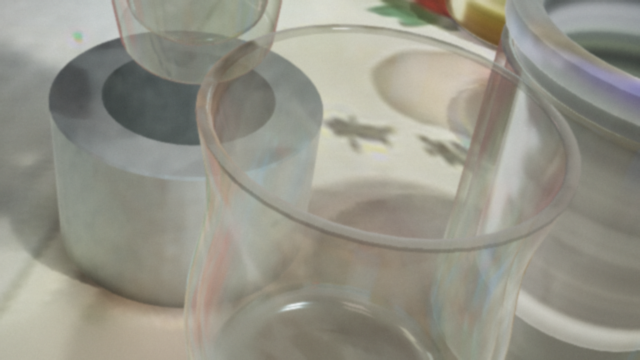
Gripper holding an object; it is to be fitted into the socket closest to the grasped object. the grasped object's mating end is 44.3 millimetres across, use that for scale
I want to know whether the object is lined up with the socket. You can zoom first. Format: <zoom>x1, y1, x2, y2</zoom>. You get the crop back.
<zoom>10, 0, 340, 330</zoom>
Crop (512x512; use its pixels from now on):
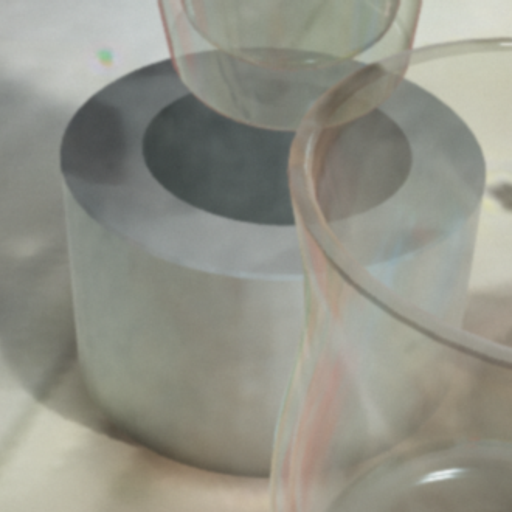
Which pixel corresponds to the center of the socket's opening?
[279, 146]
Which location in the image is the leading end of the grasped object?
[291, 52]
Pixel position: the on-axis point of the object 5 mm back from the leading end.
[291, 28]
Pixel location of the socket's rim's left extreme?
[142, 138]
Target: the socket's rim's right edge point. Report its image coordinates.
[412, 154]
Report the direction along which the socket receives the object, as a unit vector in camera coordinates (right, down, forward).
[-0.13, 0.78, 0.61]
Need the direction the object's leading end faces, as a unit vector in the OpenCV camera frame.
[-0.11, 0.62, 0.78]
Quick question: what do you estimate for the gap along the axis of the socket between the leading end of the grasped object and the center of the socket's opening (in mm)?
17.0
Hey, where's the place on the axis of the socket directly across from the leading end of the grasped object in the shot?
[283, 57]
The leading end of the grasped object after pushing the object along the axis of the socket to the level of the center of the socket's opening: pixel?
[287, 141]
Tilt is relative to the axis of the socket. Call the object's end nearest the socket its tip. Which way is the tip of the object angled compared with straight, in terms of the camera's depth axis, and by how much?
Away from the camera, 12.8°
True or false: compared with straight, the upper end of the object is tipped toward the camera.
True
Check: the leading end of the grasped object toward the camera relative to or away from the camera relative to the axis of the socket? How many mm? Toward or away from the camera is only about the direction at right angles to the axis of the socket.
2.0 mm away
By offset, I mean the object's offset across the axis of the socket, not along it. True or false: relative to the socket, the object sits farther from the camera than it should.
True
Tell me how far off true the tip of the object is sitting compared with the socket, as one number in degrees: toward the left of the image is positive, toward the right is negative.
-2.3°
